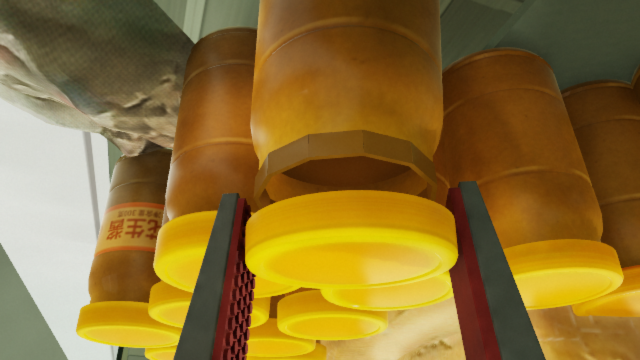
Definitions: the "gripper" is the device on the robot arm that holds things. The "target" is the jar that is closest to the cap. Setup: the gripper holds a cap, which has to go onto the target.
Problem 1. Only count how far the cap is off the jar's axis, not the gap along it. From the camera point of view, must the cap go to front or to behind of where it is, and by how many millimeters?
To front, 4.1 mm
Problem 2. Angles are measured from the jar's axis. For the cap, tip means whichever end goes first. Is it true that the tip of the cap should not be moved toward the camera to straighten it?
Yes
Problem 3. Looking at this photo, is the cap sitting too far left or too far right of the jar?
It's sitting too far right.
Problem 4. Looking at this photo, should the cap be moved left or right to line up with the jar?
It should be moved left.
